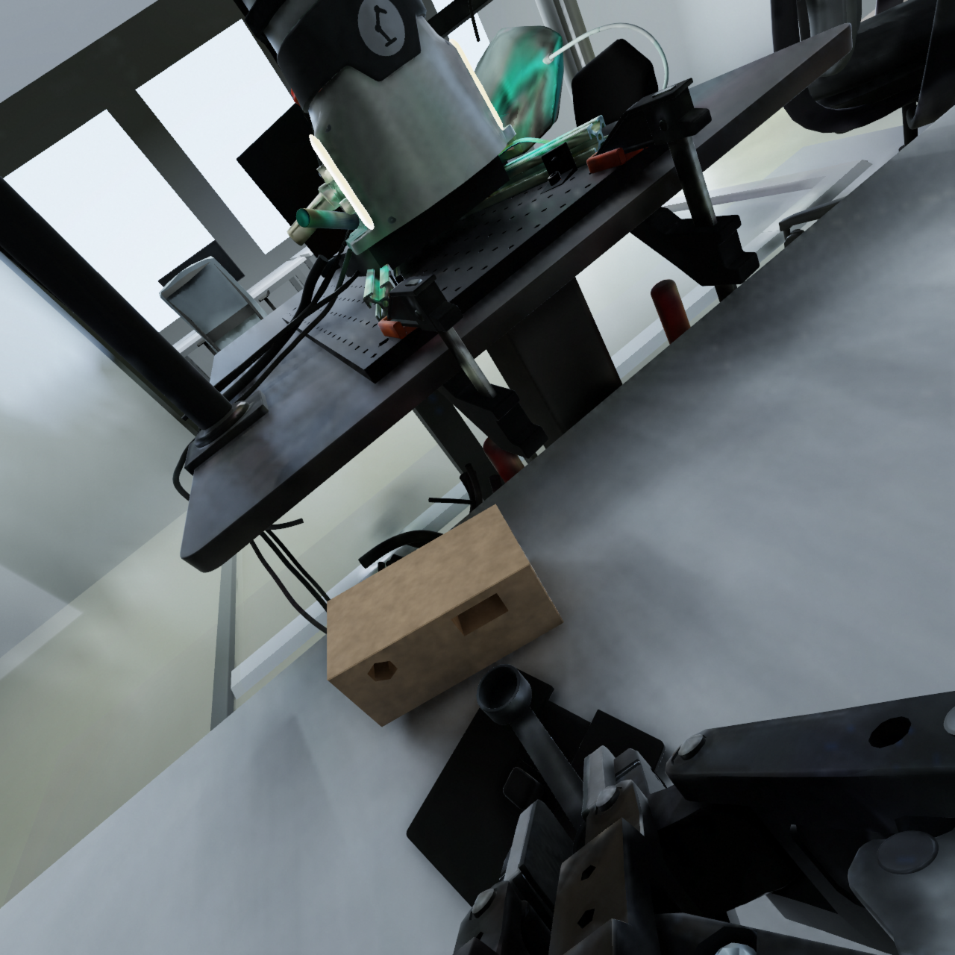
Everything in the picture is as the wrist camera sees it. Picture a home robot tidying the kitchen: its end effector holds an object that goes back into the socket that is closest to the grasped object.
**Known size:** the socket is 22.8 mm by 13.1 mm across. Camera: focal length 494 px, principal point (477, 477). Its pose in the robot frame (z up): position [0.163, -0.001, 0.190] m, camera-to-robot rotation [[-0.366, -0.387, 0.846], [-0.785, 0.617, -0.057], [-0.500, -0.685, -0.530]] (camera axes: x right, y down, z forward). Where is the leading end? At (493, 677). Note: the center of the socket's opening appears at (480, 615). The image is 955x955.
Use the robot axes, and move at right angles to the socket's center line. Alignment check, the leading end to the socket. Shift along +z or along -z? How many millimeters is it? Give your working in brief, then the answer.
Move right ≈ 3.7 mm, along [-0.13, -0.95, -0.29]
Move farther from the camera ≈ -0.5 mm, along [0.04, 0.28, -0.96]
z: 3.7 × -0.29 + -0.5 × -0.96 = -0.6 mm
Answer: 0.6 mm -z

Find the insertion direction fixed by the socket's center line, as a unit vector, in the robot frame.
[0.99, -0.13, 0.00]

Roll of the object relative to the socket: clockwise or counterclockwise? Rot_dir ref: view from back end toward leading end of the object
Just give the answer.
counterclockwise

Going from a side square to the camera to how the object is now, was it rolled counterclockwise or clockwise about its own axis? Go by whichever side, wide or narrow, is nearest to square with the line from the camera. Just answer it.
counterclockwise

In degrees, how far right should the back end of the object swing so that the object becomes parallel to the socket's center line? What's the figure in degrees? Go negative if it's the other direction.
-11

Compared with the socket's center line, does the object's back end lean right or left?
right

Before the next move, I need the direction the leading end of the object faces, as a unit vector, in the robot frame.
[0.99, 0.10, -0.12]

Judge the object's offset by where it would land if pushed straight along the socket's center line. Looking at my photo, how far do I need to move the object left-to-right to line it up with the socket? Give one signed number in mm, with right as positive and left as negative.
+3.7 mm

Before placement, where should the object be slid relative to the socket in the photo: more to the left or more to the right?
It should be slid more to the right.

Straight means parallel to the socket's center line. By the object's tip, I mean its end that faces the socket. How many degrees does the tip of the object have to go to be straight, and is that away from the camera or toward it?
10°, toward the camera

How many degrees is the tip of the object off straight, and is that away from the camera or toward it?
10°, away from the camera

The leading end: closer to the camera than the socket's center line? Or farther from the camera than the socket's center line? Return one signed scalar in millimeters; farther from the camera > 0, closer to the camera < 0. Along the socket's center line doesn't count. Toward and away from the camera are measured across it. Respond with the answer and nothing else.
0.5
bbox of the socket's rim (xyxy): [450, 592, 508, 636]
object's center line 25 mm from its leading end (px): (523, 722)
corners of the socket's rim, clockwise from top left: (450, 619), (496, 592), (508, 610), (464, 636)
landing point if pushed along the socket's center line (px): (472, 619)
